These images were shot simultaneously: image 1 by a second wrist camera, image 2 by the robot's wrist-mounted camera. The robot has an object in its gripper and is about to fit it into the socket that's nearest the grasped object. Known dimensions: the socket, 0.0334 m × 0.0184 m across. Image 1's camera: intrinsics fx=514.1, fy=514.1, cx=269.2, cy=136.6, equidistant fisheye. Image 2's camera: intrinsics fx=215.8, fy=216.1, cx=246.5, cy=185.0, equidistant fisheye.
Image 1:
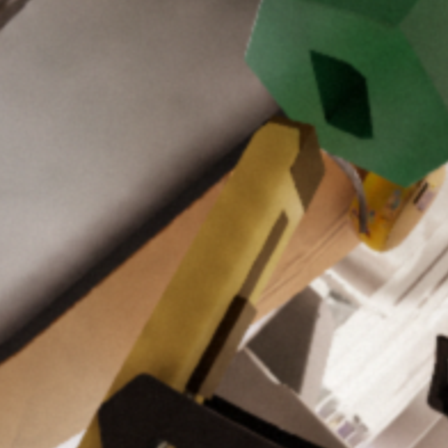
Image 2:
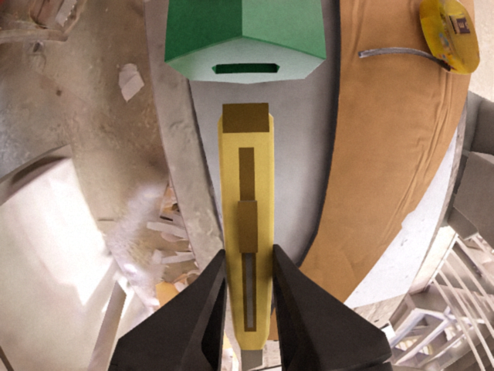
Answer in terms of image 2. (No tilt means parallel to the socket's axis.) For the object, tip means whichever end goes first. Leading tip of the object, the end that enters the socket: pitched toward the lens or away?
Away
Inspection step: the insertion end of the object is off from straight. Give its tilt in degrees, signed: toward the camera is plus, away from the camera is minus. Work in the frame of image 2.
-11°
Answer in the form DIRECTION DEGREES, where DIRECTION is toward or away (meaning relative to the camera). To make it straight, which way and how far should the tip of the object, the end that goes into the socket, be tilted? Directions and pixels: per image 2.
toward 11
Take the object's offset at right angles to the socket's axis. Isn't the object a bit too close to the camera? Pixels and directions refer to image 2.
No
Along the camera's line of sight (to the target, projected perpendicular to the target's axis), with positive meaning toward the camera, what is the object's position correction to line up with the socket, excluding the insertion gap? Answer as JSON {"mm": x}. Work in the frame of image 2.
{"mm": 1.6}
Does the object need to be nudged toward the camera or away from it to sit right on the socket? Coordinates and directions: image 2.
Toward it
